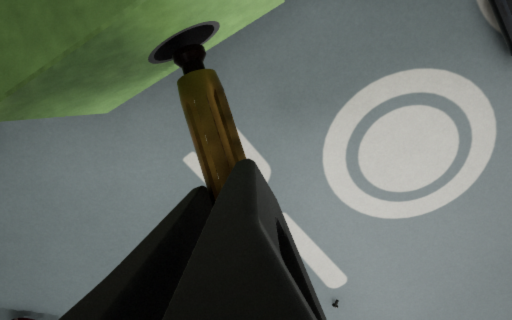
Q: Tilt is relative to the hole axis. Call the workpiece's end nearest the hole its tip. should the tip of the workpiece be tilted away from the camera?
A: no
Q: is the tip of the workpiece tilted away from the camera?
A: yes
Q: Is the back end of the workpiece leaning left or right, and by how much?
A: Left, 10°
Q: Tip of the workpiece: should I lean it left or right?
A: Left.
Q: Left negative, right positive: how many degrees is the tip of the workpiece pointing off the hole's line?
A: 10°
